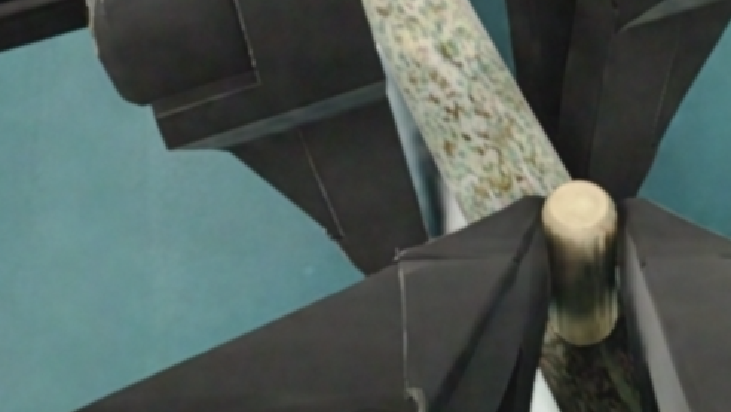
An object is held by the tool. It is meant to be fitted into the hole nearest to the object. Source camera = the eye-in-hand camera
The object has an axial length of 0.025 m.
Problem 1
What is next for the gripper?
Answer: Tilt the object's rear end 6° away from the camera, pivoting on its leading end. Shift the object 3.1 mm away from the camera. Then slide it straight in.
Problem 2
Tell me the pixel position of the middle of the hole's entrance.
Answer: (582, 317)
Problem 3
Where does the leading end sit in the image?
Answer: (583, 324)
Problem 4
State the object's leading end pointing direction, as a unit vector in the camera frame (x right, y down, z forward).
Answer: [0.03, 0.61, 0.79]
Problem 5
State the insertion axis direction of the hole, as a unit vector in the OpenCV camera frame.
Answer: [0.05, 0.69, 0.73]
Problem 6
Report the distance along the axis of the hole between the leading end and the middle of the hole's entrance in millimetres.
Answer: 2.7 mm
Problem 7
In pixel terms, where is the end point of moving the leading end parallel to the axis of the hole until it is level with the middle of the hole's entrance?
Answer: (583, 337)
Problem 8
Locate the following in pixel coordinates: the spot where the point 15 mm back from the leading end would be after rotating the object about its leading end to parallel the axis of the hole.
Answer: (578, 242)
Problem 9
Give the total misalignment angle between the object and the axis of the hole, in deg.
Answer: 6
